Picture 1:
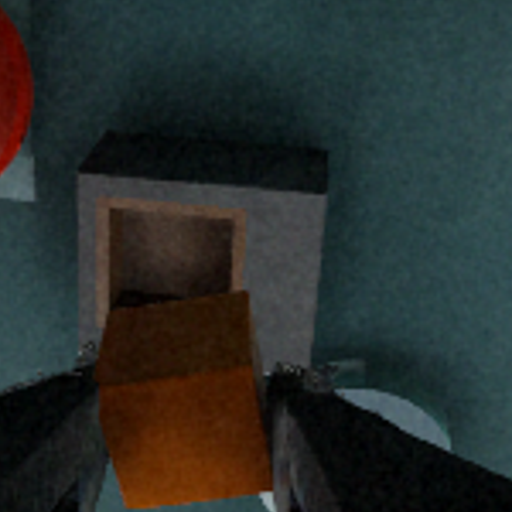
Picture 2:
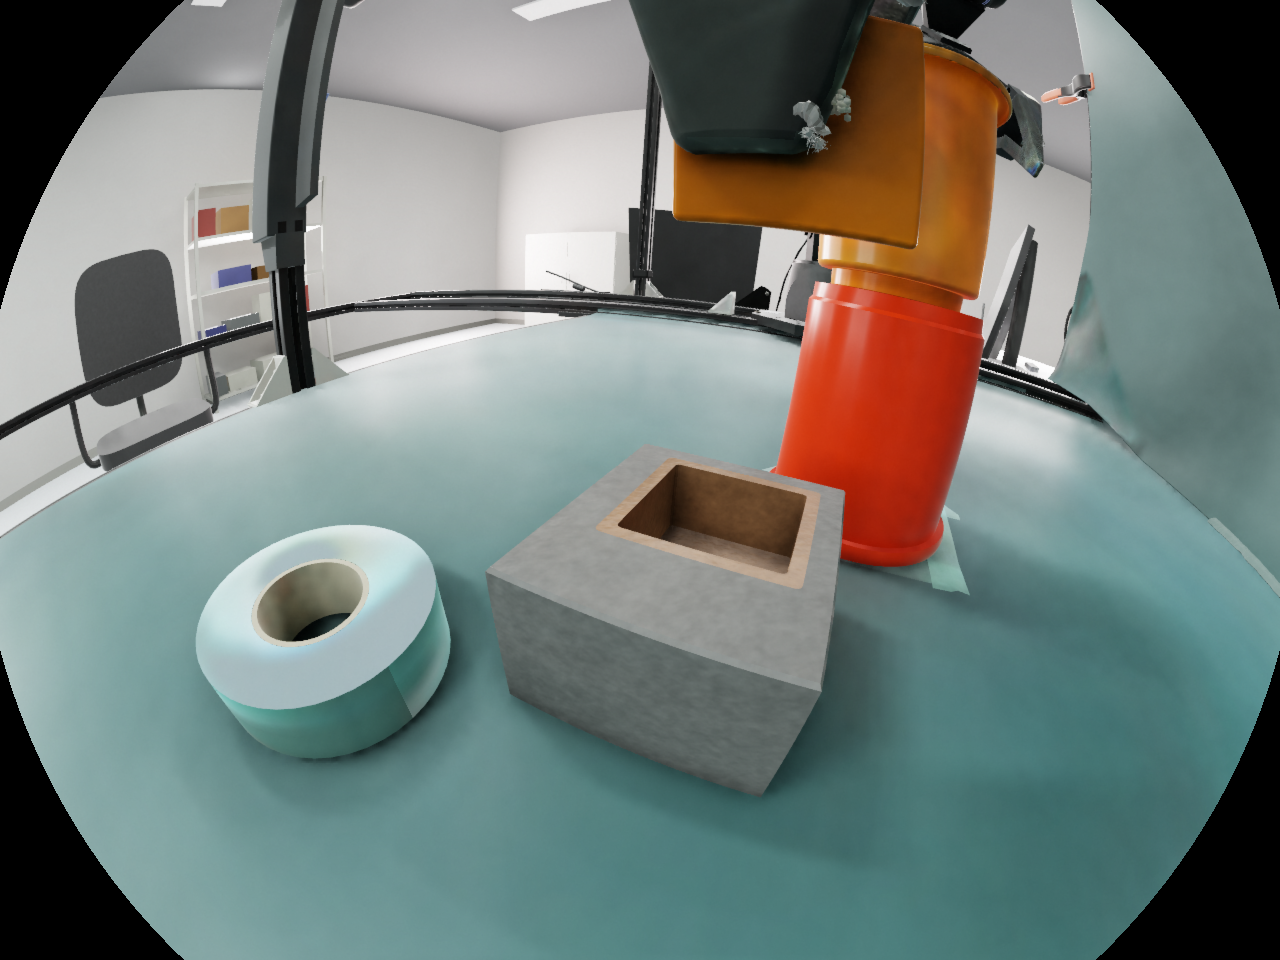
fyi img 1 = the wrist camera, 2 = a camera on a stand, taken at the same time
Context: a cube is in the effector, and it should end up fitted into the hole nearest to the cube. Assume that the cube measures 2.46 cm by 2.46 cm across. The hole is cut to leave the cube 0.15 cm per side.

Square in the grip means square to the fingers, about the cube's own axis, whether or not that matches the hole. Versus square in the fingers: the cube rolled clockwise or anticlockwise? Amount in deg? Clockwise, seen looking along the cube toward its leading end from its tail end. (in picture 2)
12.7 deg anticlockwise
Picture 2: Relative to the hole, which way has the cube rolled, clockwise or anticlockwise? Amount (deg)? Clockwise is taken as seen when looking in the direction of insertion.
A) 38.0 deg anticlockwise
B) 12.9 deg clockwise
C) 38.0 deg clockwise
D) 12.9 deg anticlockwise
D
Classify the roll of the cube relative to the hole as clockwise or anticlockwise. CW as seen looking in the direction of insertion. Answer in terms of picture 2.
Anticlockwise
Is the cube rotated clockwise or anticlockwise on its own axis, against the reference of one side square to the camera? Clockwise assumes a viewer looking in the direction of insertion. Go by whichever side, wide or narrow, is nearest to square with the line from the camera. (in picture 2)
Anticlockwise
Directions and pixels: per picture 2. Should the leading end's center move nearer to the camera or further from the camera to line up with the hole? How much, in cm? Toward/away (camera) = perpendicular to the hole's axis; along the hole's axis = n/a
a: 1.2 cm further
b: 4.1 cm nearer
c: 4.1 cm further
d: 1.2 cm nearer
a
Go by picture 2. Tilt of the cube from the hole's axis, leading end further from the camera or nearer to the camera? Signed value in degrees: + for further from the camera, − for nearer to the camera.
6.3
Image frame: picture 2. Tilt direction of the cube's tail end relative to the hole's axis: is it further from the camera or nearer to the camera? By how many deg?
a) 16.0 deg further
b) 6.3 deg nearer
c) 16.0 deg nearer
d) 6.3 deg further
b
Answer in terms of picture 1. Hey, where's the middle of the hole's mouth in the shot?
(169, 270)
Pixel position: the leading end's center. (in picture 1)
(190, 359)
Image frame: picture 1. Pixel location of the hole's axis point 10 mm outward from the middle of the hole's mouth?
(161, 291)
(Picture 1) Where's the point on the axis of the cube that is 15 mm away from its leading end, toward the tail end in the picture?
(187, 407)
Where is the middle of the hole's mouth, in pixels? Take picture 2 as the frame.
(722, 509)
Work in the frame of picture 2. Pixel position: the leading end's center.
(787, 229)
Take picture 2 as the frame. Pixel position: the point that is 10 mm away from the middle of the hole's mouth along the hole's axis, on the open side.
(730, 457)
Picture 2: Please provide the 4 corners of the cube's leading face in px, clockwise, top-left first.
(671, 220), (695, 222), (860, 240), (918, 251)
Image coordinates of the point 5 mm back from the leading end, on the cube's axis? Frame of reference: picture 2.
(789, 190)
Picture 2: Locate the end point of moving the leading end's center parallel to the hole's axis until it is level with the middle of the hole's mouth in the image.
(739, 551)
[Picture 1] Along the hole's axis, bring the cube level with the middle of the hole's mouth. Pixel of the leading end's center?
(220, 251)
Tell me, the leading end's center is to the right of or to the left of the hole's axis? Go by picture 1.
Right
